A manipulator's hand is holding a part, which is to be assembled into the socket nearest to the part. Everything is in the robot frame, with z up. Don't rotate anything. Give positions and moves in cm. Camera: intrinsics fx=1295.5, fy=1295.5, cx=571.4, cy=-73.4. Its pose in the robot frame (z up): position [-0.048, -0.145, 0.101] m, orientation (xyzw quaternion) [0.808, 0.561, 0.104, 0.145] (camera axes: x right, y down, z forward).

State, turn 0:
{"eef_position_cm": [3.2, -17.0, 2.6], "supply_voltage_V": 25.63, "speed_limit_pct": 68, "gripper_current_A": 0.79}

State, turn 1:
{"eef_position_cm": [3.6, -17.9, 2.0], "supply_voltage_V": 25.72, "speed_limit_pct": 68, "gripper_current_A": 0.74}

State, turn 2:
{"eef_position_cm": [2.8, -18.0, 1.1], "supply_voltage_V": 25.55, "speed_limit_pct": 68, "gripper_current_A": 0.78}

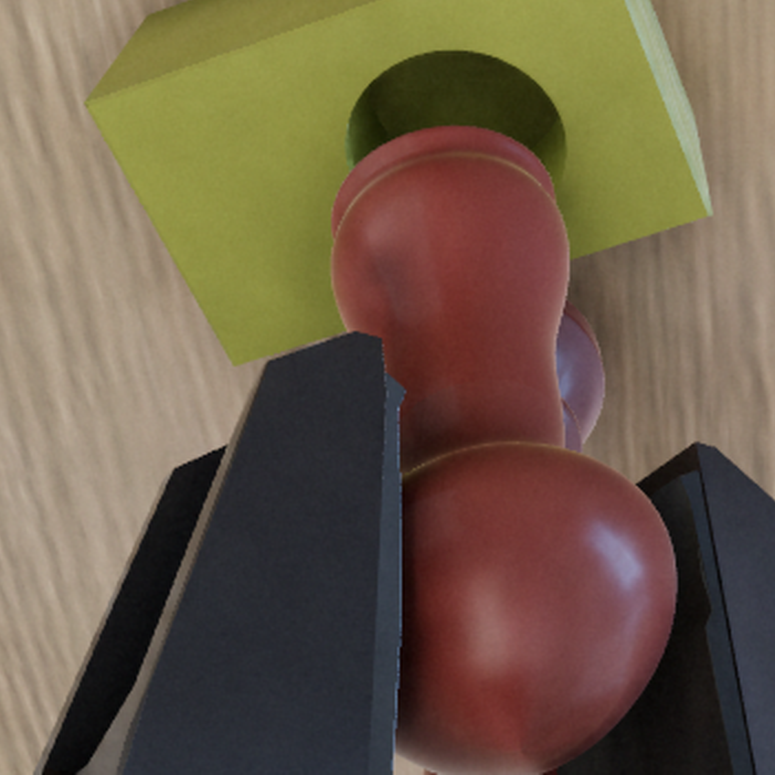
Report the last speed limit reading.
68%

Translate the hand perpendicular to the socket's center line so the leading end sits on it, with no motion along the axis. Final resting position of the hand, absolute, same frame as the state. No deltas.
[2.8, -18.0, 1.1]

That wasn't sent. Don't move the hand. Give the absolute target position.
[2.8, -18.0, 1.1]
